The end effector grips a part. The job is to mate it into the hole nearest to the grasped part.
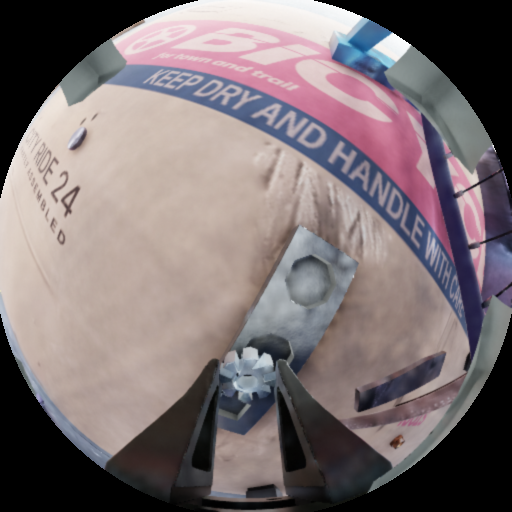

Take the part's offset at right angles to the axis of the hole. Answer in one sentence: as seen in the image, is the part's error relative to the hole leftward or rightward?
Its error is leftward.

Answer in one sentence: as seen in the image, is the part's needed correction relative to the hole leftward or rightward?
Its needed correction is rightward.

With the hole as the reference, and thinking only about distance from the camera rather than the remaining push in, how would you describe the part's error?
Further from the camera than the target
